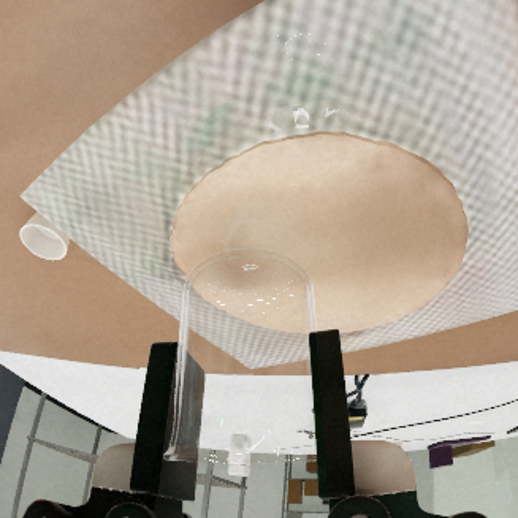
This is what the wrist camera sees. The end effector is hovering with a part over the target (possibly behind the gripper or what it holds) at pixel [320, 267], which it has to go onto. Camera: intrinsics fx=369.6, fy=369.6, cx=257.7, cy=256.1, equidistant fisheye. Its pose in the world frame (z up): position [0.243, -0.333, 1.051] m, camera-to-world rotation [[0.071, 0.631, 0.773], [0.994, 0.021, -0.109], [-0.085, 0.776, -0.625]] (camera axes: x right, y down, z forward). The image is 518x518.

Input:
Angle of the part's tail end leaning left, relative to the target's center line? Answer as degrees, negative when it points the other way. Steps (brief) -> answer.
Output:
Leading end at (248, 274)
30 mm back along its center line: (248, 383)
If it were straight, that would be at (235, 378)
The difference has a component of 11.9 px right
At about 4.24 px/mm, that's 11.9 / 4.24 = 2.8 mm
Its tail end leans asin(2.8 / 30) = 5° that way, so its leading end points left
Final answer: -5
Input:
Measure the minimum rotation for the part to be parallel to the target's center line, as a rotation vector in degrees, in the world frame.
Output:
[5, -7, 0]
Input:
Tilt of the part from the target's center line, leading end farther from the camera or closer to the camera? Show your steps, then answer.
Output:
Leading end at (248, 274)
30 mm back along its center line: (248, 383)
If it were straight, that would be at (235, 378)
The difference has a component of 5.0 px farther from the camera
At about 1.43 px/mm, that's 5.0 / 1.43 = 3.5 mm
Its tail end leans asin(3.5 / 30) = 7° that way, so its leading end points closer to the camera
Final answer: closer
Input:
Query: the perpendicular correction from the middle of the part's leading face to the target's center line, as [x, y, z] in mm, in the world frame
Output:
[1.6, 19.8, 0.0]
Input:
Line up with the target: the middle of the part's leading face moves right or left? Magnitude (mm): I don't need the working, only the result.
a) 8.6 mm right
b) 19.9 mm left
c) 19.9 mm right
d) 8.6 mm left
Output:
c
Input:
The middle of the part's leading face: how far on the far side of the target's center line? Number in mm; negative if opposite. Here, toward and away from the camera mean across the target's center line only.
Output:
-0.7
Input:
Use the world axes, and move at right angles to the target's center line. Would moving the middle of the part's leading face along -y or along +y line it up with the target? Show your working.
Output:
Move right ≈ 19.9 mm, along [0.04, 1.00, 0.00]
Move farther from the camera ≈ 0.7 mm, along [1.00, -0.04, 0.00]
y: 19.9 × 1.0 + 0.7 × -0.04 = 19.9 mm
Final answer: +y
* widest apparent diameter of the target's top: 297 px
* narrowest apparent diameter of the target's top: 197 px
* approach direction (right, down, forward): [0.09, -0.78, 0.63]
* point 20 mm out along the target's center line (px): (321, 331)
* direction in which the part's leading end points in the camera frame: [-0.01, -0.84, 0.54]
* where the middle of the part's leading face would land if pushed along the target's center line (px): (249, 262)
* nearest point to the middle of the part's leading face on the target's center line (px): (320, 280)
